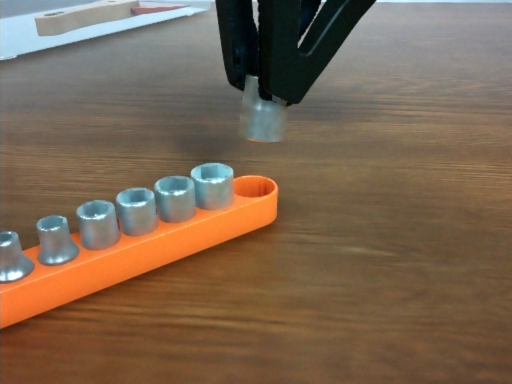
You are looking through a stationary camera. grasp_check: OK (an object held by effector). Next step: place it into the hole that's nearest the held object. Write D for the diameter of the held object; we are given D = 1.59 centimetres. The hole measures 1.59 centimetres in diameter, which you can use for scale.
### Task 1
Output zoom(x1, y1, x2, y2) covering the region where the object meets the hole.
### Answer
zoom(180, 70, 330, 220)
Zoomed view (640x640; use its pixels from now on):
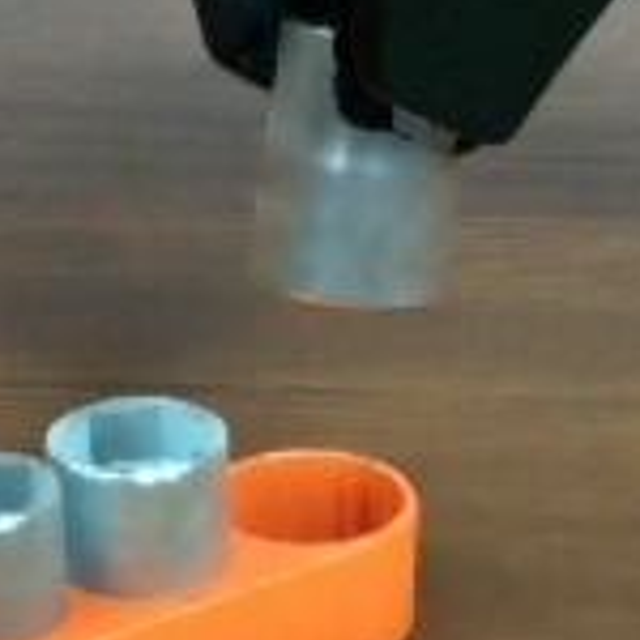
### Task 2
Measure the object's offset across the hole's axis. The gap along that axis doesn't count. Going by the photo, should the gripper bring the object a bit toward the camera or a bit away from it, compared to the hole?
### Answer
A bit toward the camera, 1.7 mm.
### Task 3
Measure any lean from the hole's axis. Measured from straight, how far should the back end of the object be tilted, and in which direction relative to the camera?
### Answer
11°, toward the camera
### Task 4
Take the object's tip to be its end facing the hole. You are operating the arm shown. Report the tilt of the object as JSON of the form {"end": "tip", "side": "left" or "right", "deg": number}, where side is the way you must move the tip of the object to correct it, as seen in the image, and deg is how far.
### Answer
{"end": "tip", "side": "right", "deg": 8}
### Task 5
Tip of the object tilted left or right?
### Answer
Left
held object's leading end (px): (344, 289)
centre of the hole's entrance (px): (309, 497)
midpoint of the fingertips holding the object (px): (353, 105)
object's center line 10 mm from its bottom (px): (362, 165)
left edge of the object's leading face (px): (247, 276)
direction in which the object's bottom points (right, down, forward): [-0.14, 0.95, 0.29]
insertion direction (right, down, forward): [0.01, 0.88, 0.47]
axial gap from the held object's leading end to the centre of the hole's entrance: 17.9 mm
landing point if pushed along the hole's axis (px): (345, 487)
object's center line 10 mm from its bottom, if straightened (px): (344, 170)
